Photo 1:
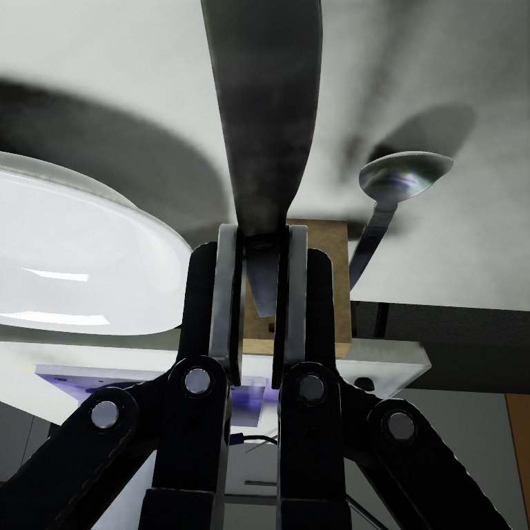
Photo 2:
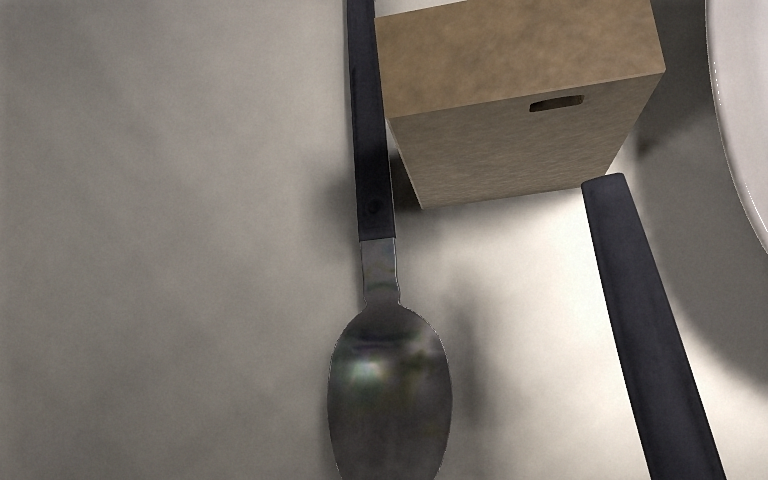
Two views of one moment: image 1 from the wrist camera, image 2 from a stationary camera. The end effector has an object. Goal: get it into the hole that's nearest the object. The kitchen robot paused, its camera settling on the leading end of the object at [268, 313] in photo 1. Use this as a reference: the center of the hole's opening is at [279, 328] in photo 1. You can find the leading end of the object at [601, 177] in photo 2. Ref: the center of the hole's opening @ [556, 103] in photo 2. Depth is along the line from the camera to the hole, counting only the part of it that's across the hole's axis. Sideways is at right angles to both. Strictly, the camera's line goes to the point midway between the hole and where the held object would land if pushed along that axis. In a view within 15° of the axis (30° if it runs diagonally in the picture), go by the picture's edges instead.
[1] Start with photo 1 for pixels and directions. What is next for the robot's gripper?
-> Swing the object's rear end 11° away from the viewer, pivoting on its leading end. Twist it 12° clockwise, as seen from its rear end. Move the object 7 mm to the right and 1 mm toward the viewer. Then push it straight in.
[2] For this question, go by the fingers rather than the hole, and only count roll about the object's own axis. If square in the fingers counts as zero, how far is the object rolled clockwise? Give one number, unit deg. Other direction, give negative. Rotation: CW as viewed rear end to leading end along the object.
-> -12
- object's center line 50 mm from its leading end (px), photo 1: [266, 290]
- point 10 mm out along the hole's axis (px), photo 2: [564, 144]
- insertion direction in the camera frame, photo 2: [-0.10, -0.97, 0.24]
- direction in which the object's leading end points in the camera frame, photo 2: [-0.09, -0.91, 0.41]
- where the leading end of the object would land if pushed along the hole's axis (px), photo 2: [585, 100]
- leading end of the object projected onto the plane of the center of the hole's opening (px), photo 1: [267, 325]
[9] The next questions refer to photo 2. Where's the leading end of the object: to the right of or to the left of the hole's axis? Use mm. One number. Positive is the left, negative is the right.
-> -6
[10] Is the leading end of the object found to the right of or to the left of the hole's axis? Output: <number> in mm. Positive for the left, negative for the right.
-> -6
